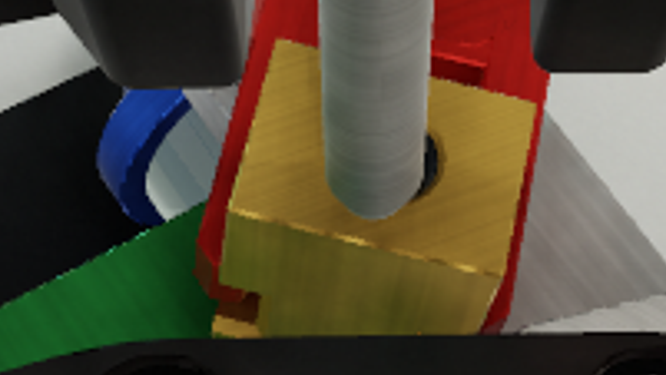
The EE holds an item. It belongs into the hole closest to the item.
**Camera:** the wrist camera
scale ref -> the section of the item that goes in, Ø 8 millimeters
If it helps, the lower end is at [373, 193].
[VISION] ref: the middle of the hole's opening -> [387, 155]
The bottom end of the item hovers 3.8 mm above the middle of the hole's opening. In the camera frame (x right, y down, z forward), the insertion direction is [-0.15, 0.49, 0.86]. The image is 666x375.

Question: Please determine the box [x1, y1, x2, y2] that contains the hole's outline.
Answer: [336, 111, 437, 200]
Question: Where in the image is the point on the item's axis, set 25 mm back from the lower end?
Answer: [375, 21]
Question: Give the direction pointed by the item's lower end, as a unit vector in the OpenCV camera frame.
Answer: [-0.02, 0.51, 0.86]
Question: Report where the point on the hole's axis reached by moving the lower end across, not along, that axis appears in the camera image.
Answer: [393, 133]
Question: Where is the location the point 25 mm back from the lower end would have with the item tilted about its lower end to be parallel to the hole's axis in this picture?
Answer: [419, 25]
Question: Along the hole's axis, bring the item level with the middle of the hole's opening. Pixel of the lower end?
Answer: [367, 215]
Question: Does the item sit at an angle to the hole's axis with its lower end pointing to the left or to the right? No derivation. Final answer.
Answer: right
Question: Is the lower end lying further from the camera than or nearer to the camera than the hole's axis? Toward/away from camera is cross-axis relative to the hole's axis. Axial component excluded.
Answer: nearer
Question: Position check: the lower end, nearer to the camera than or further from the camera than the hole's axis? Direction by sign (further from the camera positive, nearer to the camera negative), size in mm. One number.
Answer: -6
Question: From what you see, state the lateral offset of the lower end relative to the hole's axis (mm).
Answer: 6 mm
